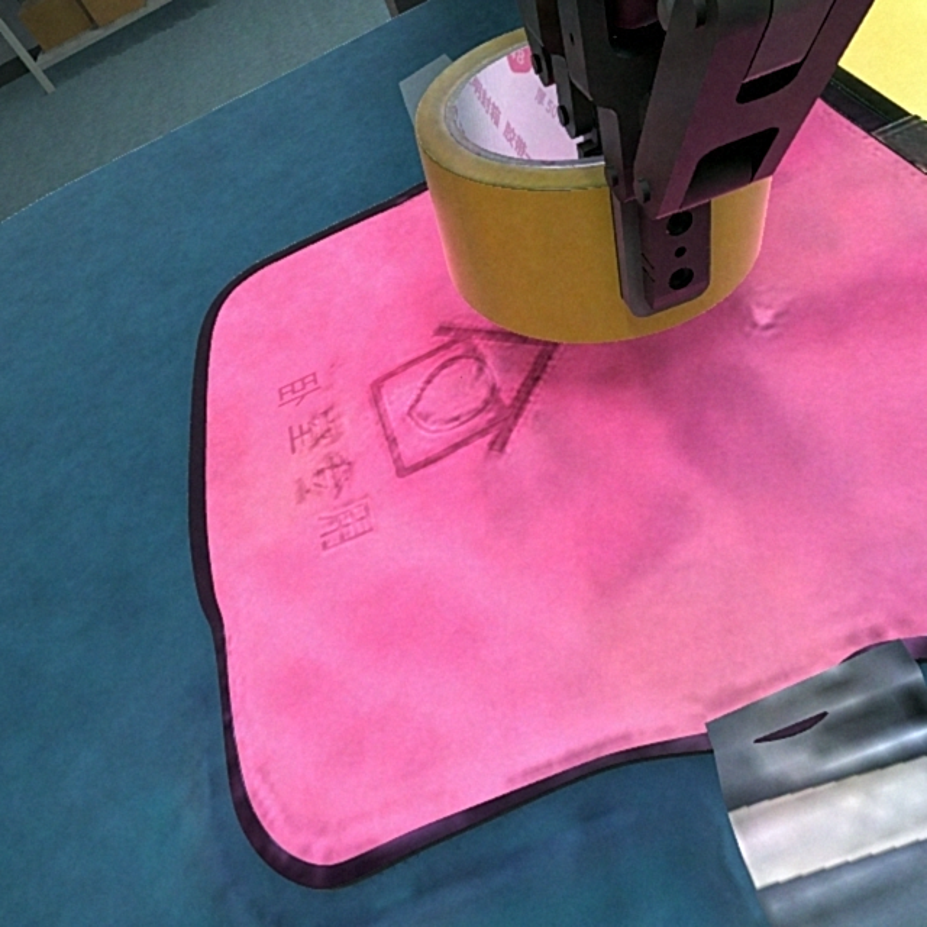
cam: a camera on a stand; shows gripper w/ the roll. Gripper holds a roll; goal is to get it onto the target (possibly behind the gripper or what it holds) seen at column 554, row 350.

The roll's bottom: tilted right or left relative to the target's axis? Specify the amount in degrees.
Left, 9°

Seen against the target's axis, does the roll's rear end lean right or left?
Right

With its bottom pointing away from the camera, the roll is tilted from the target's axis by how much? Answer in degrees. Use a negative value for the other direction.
-1

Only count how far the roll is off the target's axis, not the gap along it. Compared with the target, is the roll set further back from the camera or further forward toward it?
Further back

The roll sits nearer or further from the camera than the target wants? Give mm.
Further, 6.0 mm.
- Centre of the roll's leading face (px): (593, 237)
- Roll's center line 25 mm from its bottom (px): (589, 167)
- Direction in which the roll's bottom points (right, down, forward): [0.18, 0.63, 0.76]
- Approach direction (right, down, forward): [0.33, 0.58, 0.74]
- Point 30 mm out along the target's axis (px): (532, 288)
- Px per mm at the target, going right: 2.8
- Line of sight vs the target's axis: 47°

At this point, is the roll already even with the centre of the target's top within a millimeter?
No
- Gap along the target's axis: 36.7 mm
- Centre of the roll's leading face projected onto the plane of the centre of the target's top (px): (614, 319)
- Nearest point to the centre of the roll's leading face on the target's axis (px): (527, 273)
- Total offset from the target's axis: 24.4 mm
